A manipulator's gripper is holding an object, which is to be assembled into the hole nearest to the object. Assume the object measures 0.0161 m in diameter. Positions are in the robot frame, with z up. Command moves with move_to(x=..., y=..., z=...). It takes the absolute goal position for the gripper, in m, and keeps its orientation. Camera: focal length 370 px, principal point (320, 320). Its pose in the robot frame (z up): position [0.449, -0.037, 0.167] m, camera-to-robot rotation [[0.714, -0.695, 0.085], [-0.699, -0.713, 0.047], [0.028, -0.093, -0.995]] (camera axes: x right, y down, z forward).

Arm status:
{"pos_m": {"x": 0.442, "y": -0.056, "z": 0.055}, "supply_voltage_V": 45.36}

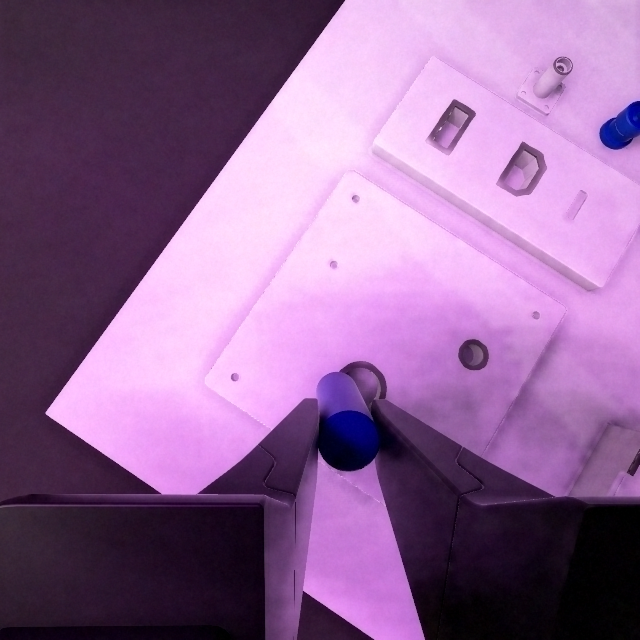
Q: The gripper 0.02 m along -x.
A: move_to(x=0.422, y=-0.056, z=0.055)
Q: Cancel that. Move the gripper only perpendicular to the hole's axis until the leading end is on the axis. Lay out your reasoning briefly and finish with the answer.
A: Now at {"x": 0.442, "y": -0.056, "z": 0.055}
Move by {"x": 0.008, "y": -0.007, "z": 0.000}
x: 0.442 + 0.008 = 0.450
y: -0.056 - 0.007 = -0.063
z: 0.055 + 0.000 = 0.055
Answer: move_to(x=0.450, y=-0.063, z=0.055)
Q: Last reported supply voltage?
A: 45.36 V
